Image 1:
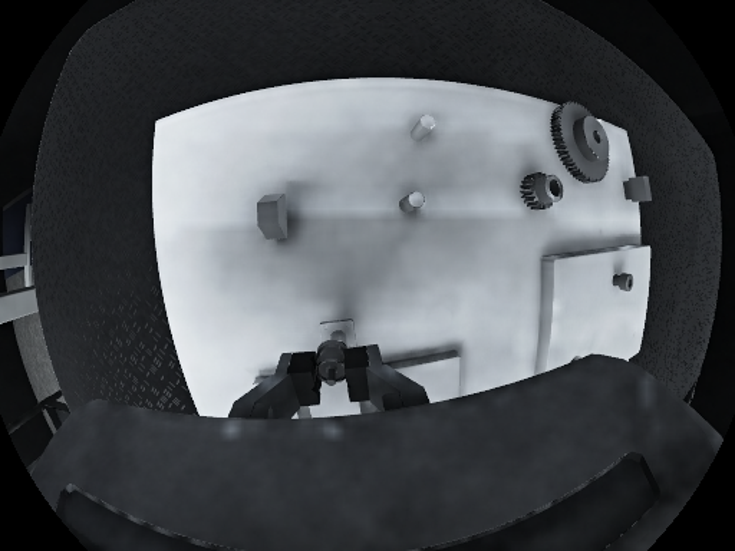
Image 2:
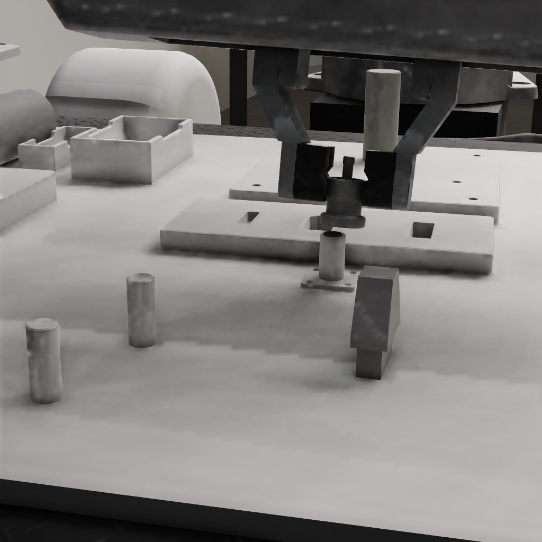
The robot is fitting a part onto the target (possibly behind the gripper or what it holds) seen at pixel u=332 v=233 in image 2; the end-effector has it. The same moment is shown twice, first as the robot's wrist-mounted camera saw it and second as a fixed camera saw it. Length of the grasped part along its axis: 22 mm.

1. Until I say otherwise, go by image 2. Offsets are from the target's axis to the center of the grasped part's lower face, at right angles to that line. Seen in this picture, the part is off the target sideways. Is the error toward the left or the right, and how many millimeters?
Toward the right, 2.9 mm

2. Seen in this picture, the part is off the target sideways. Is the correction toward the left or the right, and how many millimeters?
Toward the left, 2.9 mm

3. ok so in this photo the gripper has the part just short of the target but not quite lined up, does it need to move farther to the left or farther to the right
farther to the left

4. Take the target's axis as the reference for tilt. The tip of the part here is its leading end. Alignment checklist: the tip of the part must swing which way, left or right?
right

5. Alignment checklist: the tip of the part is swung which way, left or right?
left

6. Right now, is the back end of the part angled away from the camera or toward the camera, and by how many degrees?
Away from the camera, 9 degrees
